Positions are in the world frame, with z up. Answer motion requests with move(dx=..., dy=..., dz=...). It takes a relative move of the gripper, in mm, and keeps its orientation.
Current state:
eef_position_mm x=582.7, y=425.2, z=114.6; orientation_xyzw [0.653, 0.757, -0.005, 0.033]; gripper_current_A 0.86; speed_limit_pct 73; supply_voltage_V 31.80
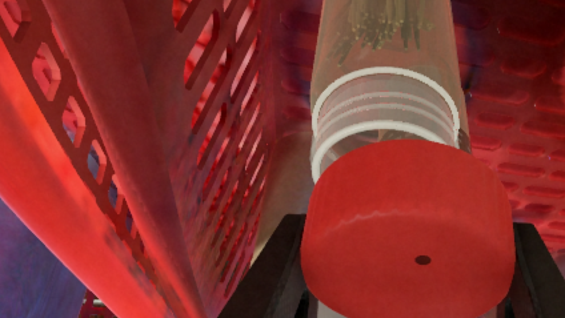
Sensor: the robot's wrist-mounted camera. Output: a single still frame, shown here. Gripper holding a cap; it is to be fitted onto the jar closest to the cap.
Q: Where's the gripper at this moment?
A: x=582.7, y=425.2, z=114.6
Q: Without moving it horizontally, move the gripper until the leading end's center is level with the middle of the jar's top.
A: move(dx=0.0, dy=0.0, dz=-12.7)
